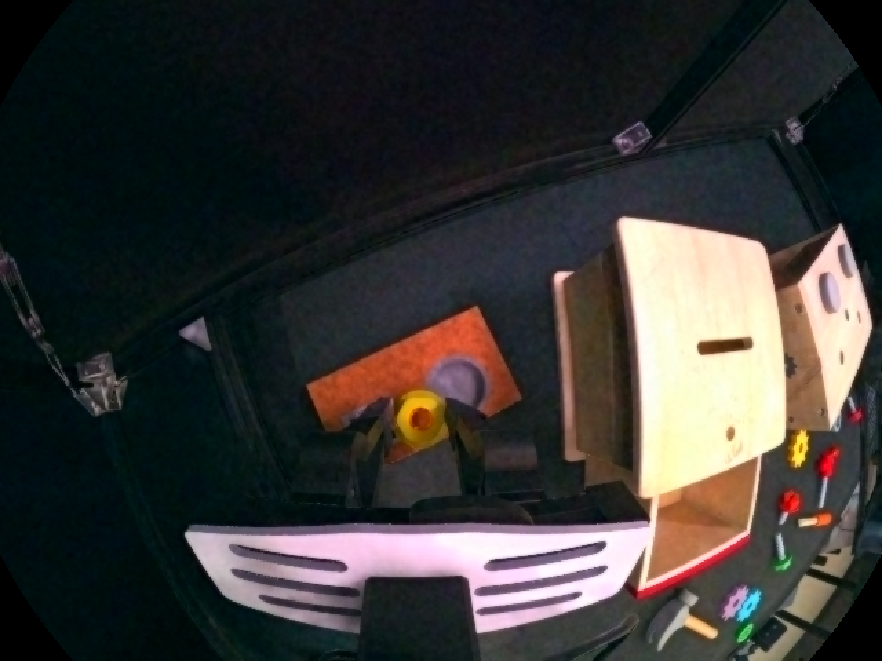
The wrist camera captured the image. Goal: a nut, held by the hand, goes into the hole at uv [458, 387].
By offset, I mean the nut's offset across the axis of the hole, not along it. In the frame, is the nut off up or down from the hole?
down
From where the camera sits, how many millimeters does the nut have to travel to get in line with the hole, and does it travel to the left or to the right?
25.3 mm, to the right
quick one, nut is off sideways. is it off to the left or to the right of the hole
to the left
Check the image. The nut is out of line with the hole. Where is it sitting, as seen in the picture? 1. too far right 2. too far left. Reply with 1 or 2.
2
